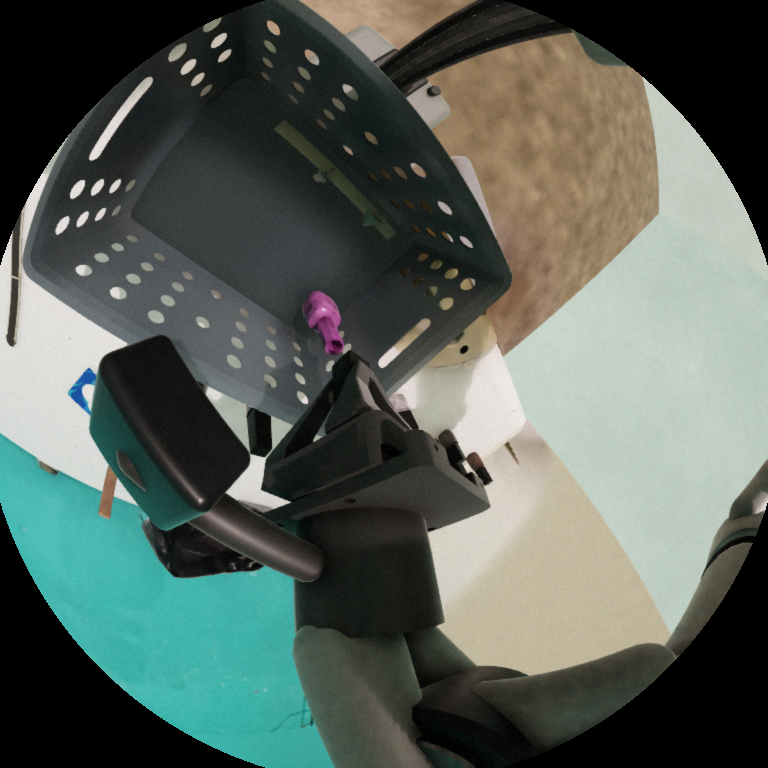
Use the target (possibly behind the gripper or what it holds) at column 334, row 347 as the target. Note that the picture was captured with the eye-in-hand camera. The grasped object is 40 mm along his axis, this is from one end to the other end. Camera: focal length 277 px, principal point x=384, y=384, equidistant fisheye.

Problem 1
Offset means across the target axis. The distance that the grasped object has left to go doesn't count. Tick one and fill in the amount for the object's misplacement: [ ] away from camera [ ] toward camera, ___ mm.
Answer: Away from camera, 5.7 mm

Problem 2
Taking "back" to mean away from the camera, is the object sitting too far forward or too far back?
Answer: too far back

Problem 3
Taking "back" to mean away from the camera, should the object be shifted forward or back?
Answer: forward

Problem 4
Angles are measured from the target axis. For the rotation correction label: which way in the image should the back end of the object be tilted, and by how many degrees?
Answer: Right, 13°

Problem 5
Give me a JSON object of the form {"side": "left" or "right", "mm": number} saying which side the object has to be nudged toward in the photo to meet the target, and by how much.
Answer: {"side": "left", "mm": 5.6}

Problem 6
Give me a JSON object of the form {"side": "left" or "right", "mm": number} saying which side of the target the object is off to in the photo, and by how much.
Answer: {"side": "right", "mm": 5.6}
